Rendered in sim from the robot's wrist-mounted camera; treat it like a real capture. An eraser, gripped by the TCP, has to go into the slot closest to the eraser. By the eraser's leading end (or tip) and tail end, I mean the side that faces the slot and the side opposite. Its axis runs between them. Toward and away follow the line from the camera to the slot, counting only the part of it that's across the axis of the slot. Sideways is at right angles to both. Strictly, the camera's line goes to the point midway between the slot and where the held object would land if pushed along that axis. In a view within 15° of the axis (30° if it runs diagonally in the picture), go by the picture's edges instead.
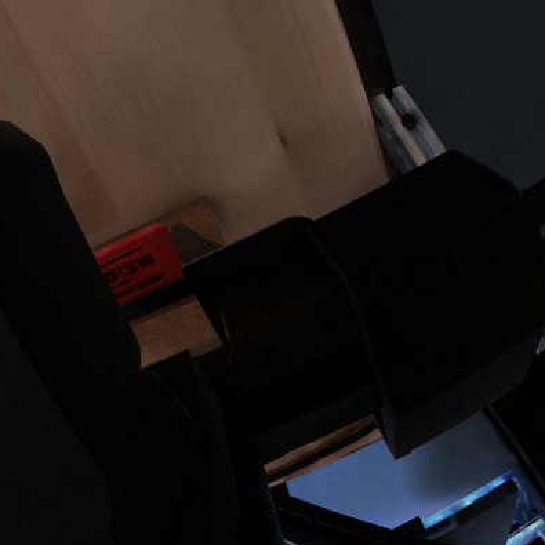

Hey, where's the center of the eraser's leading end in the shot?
(136, 291)
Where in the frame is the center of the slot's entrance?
(144, 305)
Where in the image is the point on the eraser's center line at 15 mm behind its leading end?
(116, 259)
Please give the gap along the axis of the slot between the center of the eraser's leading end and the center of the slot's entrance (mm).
7.4
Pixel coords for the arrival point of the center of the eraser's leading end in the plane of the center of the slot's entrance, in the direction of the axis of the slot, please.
(145, 305)
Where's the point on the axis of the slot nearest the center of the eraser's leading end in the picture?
(135, 291)
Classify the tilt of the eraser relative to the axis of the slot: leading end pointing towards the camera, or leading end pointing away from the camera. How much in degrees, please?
5° towards
